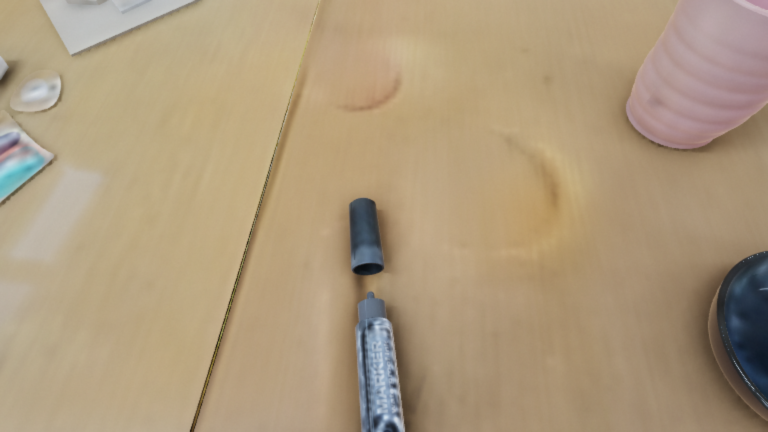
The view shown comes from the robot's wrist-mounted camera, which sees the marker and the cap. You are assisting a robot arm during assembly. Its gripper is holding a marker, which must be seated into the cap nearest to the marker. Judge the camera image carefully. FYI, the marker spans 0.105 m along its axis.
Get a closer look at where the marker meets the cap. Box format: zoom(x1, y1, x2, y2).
zoom(260, 220, 430, 390)
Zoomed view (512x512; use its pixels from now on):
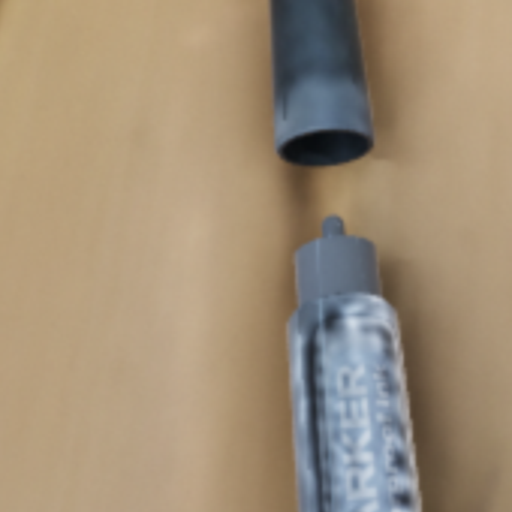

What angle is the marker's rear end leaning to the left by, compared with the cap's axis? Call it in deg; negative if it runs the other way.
0

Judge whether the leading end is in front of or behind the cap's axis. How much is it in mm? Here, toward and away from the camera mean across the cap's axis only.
In front, 1 mm

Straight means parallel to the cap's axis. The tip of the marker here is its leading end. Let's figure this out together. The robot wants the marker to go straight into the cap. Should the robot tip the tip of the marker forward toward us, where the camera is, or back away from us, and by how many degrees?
Forward toward us, 6 degrees.
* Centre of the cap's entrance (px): (325, 148)
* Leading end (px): (332, 215)
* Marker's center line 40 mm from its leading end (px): (352, 441)
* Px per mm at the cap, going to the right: 5.4
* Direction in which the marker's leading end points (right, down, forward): [-0.10, -0.80, 0.59]
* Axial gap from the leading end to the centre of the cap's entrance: 13 mm
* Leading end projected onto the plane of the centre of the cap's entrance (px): (325, 147)
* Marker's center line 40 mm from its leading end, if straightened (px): (353, 448)
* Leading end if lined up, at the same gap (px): (332, 217)
